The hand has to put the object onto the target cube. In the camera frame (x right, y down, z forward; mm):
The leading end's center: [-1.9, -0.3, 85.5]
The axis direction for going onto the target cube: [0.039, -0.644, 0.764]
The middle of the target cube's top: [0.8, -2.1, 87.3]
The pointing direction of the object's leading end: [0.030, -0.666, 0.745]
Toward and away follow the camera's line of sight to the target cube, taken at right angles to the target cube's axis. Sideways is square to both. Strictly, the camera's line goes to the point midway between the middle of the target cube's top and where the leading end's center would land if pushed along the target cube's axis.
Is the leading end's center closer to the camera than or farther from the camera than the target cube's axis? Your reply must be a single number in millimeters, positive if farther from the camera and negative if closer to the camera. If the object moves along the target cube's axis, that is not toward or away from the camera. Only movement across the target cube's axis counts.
0.3

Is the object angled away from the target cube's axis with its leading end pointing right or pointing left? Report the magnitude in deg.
1 degree left

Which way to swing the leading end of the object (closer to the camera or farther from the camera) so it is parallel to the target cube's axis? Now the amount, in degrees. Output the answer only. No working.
2 degrees farther

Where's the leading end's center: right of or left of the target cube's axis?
left
